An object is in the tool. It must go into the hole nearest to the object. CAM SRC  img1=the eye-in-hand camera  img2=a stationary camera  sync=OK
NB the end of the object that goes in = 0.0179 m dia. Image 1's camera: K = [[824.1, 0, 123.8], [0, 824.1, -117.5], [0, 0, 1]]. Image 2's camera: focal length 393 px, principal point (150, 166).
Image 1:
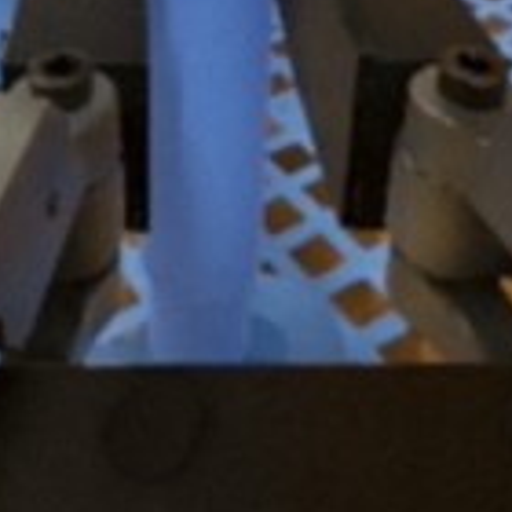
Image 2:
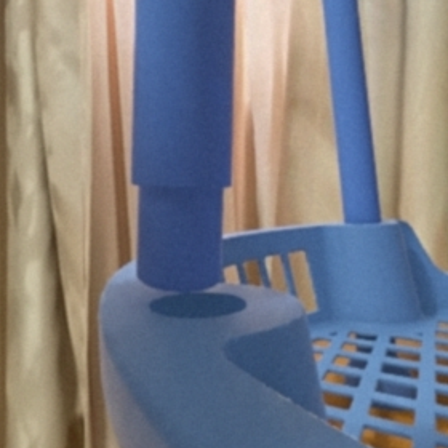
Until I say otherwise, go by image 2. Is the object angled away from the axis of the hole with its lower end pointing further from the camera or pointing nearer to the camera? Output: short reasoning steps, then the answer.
Lower end at (178, 280)
50 mm back along its center line: (183, 43)
If it were straight, that would be at (164, 51)
The difference has a component of 8.2 px nearer to the camera
At about 1.8 px/mm, that's 8.2 / 1.8 = 4.6 mm
Its top leans asin(4.6 / 50) = 5° that way, so its lower end points further from the camera
=> Further
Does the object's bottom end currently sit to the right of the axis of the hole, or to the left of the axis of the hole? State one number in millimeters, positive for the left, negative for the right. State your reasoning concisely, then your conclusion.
Lower end at (178, 280), hole at (197, 303)
Gap along the axis ≈ 3.4 mm
Pushed straight in, it lands at (179, 296)
Its miss has a component of 17.2 px to the left
Scale that way ≈ 4.96 px/mm
Offset = 17.2 / 4.96 = 3.5 mm
=> +3.5
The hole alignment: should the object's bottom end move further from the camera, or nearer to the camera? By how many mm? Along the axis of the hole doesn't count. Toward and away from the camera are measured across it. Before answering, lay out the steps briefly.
Image 2: lower end at (178, 280), hole at (197, 303)
Image 1: lower end at (197, 341), hole at (238, 354)
Let g be the gap along the axis, d the offset away from image 2's camera, and s the offset to the right in image 2
s ≈ -3.5 mm
In image 2 it looks 4.8 mm out along the axis: 0.97 g + 0.25 d + 0.01 s = 4.8
In image 1 it looks -7.2 mm across the axis (right is positive): -0.85 d + 0.53 s = -7.2
Solving: g = 3.4 mm, d = 6.3 mm
=> Nearer, 6.3 mm
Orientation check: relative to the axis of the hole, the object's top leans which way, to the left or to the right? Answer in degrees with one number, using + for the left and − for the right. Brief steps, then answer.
Lower end at (178, 280)
50 mm back along its center line: (183, 43)
If it were straight, that would be at (164, 51)
The difference has a component of 19.5 px to the right
At about 4.63 px/mm, that's 19.5 / 4.63 = 4.2 mm
Its top leans asin(4.2 / 50) = 5° that way, so its lower end points to the left
=> -5
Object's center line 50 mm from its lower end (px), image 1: (202, 109)
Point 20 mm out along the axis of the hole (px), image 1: (228, 271)
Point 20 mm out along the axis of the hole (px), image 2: (190, 200)
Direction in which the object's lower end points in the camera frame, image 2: [-0.02, 1.00, 0.00]
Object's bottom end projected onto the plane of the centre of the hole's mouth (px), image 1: (199, 355)
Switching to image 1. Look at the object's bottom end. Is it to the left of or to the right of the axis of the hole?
Left
